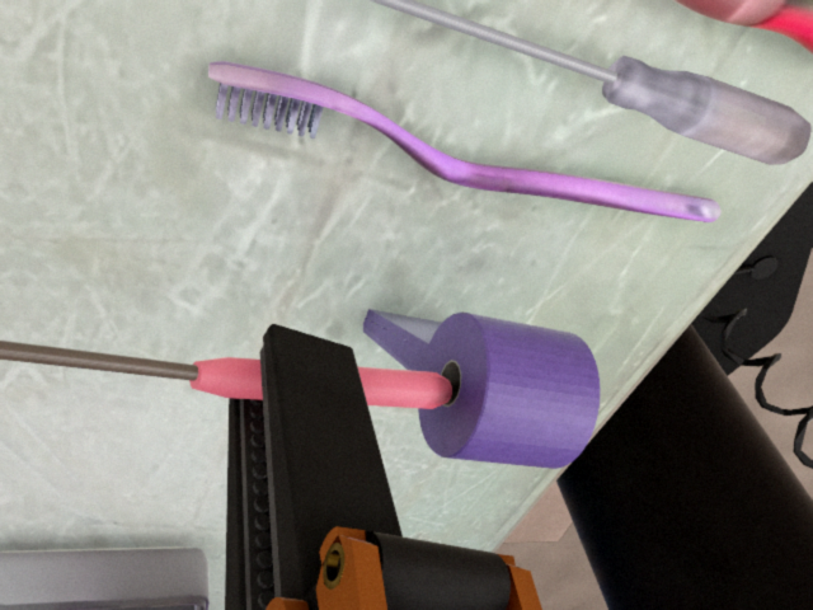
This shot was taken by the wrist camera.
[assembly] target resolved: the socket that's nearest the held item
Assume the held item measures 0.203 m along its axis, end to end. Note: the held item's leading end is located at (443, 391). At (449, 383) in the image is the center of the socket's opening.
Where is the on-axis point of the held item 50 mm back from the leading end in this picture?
(287, 377)

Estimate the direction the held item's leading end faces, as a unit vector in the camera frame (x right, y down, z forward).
[0.75, 0.14, 0.64]

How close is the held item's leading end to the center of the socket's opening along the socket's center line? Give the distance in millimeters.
3 mm

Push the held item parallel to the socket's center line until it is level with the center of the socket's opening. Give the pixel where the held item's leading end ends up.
(452, 392)

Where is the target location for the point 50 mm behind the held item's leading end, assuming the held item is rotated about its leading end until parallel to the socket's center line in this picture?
(265, 366)

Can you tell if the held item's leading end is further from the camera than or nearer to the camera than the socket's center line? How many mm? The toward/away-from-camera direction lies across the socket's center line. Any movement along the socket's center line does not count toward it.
nearer, 3 mm

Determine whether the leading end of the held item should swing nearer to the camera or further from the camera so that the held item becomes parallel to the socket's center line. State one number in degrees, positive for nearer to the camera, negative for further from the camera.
+16

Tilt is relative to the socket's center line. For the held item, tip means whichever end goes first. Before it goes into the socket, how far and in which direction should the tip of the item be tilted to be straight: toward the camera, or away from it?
16° toward the camera

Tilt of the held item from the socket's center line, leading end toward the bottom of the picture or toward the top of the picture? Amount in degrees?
up, 2 deg

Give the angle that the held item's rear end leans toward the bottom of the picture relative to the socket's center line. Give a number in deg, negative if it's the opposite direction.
+2

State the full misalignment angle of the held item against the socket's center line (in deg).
17 deg
